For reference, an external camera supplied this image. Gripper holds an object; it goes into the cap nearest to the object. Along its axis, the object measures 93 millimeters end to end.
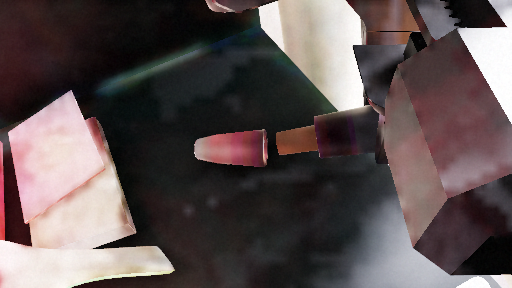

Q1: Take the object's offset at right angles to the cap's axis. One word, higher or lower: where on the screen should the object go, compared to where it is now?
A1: lower
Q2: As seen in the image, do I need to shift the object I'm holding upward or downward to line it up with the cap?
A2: downward
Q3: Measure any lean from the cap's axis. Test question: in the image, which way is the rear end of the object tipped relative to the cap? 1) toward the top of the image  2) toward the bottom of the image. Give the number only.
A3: 1
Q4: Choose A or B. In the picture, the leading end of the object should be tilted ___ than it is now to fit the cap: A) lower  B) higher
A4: B
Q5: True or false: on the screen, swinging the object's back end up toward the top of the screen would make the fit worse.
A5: True
